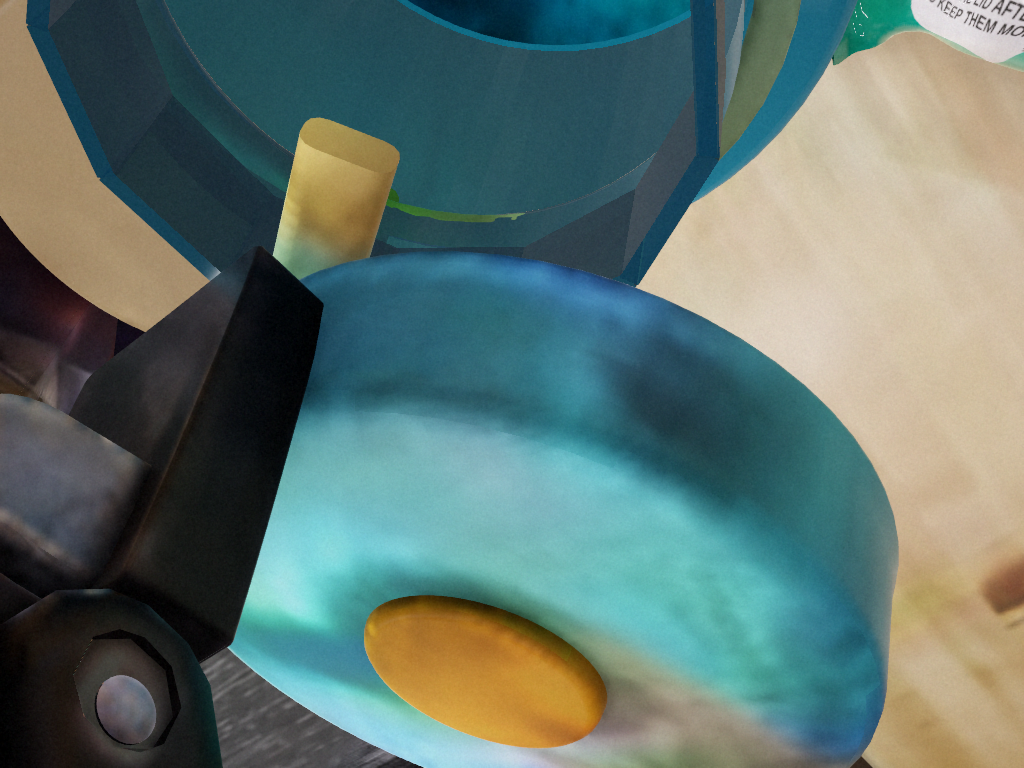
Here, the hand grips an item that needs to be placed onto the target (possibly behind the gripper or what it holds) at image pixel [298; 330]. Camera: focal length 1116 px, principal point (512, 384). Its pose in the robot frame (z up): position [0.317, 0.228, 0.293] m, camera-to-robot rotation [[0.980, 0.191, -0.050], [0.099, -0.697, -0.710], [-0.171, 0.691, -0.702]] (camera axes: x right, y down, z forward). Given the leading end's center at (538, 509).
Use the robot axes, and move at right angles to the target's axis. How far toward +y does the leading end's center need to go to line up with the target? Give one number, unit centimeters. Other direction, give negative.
0.97

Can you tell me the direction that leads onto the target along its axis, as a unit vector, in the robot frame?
[0.00, 0.00, -1.00]

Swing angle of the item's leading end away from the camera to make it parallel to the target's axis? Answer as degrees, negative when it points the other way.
5.2

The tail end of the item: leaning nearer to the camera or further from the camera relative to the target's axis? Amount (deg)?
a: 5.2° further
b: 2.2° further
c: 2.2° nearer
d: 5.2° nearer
a

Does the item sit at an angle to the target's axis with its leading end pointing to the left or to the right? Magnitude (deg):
4.7° right

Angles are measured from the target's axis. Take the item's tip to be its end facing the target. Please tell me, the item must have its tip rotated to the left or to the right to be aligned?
To the left.

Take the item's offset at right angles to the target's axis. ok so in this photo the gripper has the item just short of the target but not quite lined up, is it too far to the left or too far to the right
too far to the right

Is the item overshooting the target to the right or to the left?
right

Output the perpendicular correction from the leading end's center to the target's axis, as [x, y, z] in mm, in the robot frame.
[-27.4, 9.7, 0.0]

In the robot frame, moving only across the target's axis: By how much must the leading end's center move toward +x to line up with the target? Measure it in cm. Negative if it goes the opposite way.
-2.74

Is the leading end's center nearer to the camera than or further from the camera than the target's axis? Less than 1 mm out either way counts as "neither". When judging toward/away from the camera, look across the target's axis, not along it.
Further

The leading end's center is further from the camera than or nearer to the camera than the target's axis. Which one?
Further

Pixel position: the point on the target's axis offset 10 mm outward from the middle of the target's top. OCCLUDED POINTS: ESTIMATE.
(266, 399)

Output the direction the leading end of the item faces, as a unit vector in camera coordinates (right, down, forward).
[0.27, -0.72, 0.64]

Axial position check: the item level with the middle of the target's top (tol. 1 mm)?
No

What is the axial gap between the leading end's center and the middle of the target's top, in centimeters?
0.89

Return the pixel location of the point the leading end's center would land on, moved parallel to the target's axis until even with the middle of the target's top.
(551, 445)

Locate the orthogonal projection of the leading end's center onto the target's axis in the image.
(270, 391)
